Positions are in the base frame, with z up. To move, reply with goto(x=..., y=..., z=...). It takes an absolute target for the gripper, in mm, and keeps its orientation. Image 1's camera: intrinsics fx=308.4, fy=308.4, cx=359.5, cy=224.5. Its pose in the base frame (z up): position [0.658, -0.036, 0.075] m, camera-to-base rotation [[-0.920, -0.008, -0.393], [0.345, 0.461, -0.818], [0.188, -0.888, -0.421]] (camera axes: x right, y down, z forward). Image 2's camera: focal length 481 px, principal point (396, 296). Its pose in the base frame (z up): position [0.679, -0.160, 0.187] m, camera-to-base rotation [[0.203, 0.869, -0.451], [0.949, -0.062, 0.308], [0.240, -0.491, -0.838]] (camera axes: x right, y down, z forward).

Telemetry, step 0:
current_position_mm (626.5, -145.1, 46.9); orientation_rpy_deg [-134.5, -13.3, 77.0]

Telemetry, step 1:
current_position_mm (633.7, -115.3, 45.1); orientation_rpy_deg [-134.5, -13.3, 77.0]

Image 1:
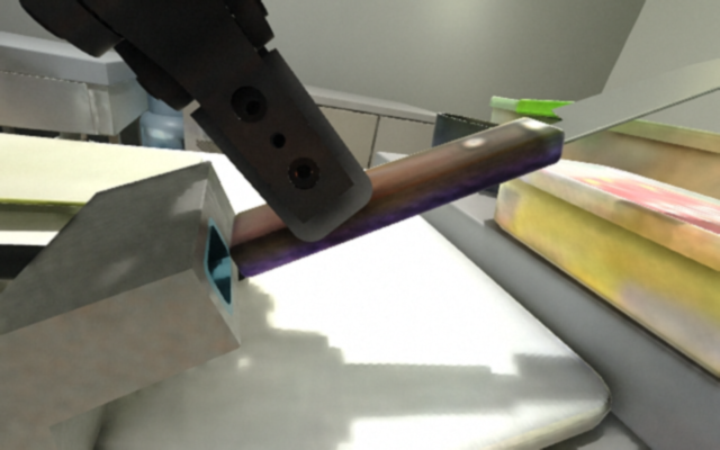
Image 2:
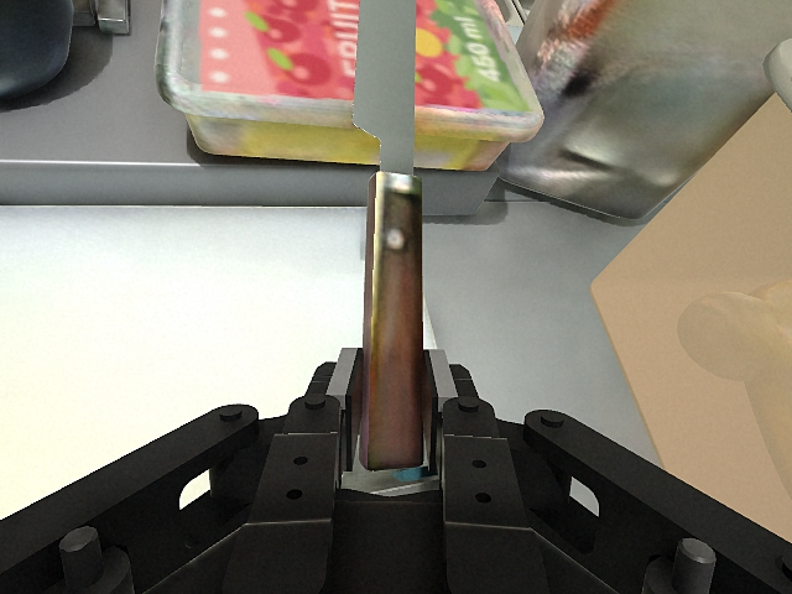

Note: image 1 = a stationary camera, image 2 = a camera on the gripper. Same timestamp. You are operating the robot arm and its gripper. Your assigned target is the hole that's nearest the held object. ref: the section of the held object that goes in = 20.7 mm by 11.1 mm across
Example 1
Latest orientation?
[-134.5, -13.3, 77.0]

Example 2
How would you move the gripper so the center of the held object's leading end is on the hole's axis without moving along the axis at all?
goto(x=635.4, y=-102.7, z=49.1)
